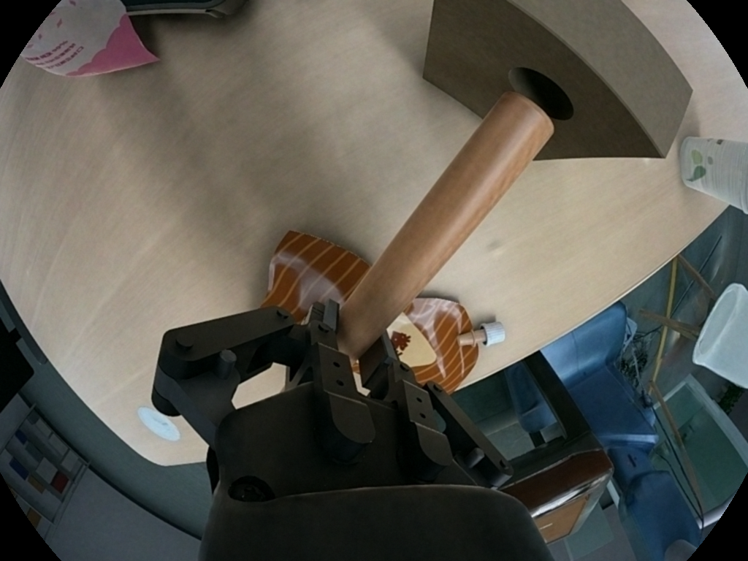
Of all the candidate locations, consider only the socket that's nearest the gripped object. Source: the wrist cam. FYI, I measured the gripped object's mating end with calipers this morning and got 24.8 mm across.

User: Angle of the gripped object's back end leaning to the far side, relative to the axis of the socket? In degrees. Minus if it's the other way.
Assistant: 8
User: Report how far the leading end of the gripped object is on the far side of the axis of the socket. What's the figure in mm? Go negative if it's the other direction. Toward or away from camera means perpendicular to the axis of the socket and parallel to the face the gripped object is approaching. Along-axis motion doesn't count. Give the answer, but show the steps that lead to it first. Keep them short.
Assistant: Leading end at [531, 109], socket at [540, 94]
Gap along the axis ≈ 8.0 mm
Pushed straight in, it lands at [540, 96]
Its miss has a component of 1.9 px to the far side
Scale that way ≈ 1.08 px/mm
Offset = 1.9 / 1.08 = 1.8 mm
=> 1.8
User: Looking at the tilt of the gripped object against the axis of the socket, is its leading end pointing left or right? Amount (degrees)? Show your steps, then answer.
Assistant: Leading end at [531, 109]
50 mm back along its center line: [458, 202]
If it were straight, that would be at [462, 206]
The difference has a component of 5.6 px left
At about 2.52 px/mm, that's 5.6 / 2.52 = 2.2 mm
Its back end leans asin(2.2 / 50) = 3° that way, so its leading end points right
=> right, 3°
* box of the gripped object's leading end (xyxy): [506, 89, 555, 130]
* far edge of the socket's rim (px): [532, 106]
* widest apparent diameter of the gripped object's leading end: 62 px
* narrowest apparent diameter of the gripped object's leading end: 16 px
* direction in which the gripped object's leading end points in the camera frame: [0.54, -0.69, -0.48]
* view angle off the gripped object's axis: 73°
